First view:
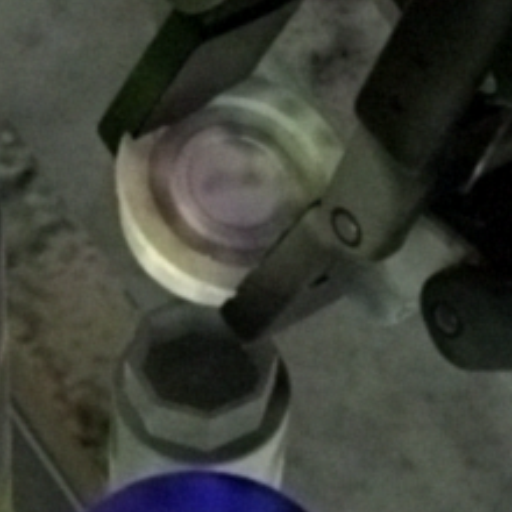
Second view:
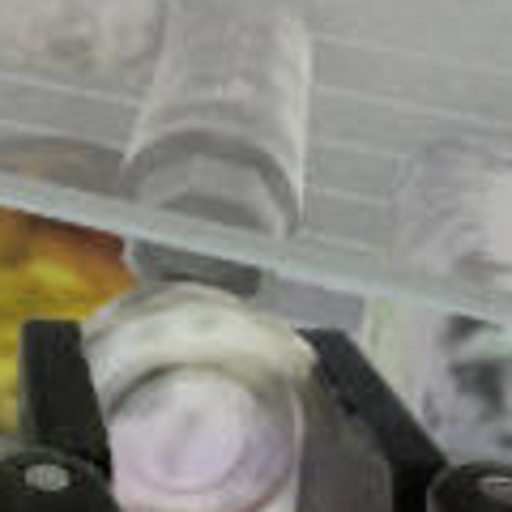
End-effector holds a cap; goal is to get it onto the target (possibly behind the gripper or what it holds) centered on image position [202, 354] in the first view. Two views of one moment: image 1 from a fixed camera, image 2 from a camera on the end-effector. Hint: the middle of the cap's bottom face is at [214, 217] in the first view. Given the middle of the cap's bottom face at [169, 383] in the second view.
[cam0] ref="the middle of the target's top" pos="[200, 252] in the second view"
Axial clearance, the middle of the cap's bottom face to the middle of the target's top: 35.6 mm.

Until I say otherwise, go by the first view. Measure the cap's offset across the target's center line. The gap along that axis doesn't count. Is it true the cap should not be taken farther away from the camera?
Yes
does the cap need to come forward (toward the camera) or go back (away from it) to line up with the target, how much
forward, 1.0 mm
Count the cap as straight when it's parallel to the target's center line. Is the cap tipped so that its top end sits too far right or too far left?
right
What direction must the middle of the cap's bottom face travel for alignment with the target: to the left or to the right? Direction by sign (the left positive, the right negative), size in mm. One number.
0.2
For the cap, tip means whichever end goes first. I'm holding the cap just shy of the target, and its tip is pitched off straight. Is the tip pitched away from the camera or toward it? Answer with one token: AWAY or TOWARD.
AWAY
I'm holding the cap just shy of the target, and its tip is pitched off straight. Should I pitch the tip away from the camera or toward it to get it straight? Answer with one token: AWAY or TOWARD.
TOWARD
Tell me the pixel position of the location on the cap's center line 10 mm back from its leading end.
[232, 189]
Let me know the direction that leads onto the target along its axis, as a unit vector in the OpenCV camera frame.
[-0.08, 0.58, 0.81]
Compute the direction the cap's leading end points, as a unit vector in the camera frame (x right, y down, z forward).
[-0.31, 0.41, 0.86]
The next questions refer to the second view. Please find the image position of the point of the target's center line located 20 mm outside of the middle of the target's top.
[186, 324]
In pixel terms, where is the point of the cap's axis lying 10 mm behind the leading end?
[183, 428]
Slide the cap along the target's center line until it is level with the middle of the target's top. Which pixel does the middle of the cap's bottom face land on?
[197, 246]
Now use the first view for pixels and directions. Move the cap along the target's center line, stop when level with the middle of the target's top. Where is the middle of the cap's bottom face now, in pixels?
[204, 348]
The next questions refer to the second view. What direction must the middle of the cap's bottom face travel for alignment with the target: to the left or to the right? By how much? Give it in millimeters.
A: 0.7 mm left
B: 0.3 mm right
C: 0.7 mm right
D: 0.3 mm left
C
